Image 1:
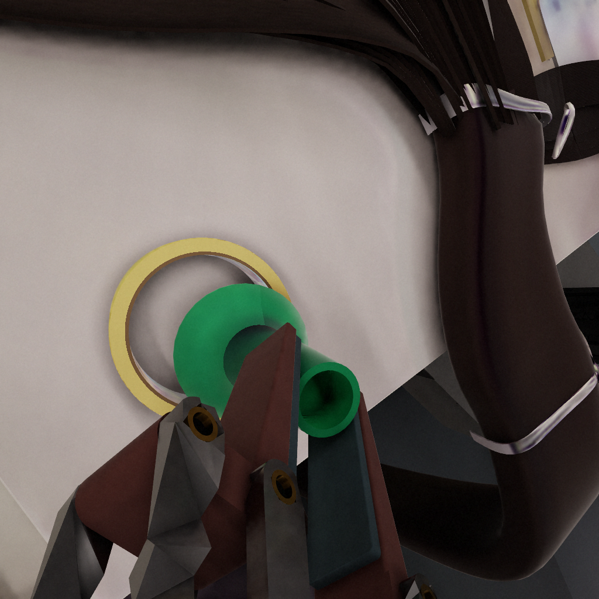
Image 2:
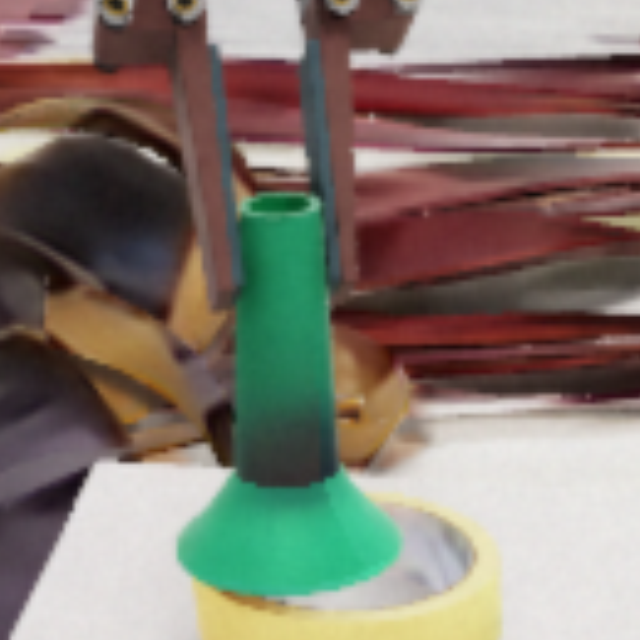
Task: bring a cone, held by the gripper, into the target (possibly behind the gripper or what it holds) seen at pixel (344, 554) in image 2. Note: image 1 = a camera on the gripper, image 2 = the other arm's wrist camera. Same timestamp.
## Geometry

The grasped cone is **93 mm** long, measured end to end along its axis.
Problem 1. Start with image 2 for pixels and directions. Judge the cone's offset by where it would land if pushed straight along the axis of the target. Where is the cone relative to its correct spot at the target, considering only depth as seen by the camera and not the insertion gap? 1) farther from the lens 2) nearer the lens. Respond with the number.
2
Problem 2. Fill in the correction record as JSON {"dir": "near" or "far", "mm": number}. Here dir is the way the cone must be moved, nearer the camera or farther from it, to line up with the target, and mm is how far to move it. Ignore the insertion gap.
{"dir": "far", "mm": 6.3}
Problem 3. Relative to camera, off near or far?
Near
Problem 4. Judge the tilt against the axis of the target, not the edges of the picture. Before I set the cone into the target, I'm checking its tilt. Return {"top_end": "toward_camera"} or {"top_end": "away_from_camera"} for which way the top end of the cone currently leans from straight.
{"top_end": "away_from_camera"}
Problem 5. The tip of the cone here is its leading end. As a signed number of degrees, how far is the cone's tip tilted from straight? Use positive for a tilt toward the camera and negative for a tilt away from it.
+2°
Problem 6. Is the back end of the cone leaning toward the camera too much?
No
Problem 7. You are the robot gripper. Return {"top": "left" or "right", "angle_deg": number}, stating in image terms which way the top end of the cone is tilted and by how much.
{"top": "left", "angle_deg": 2}
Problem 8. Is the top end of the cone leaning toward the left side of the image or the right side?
Left side
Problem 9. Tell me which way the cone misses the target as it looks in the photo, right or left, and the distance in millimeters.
Left, 17.2 millimeters
